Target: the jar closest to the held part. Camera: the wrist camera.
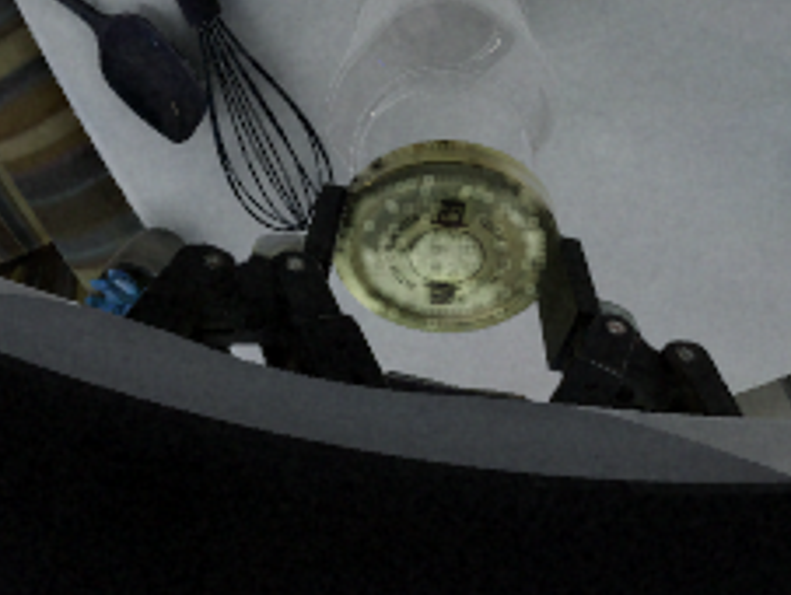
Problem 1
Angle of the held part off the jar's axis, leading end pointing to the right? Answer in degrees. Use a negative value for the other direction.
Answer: 2
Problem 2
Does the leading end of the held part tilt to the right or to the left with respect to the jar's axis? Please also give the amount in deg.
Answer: right, 2°
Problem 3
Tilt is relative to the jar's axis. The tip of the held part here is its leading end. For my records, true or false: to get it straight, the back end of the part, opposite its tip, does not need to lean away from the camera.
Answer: True
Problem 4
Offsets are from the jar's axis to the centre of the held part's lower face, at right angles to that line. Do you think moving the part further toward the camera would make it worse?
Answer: No
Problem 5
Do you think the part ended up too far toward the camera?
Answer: No
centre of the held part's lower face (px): (446, 233)
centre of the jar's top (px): (444, 171)
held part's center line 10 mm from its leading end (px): (445, 256)
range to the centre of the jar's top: 21.0 cm
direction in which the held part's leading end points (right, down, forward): [0.04, -0.51, 0.86]
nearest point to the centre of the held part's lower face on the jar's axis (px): (446, 209)
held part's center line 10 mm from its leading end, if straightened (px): (446, 254)
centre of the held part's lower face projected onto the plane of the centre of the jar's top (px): (445, 194)
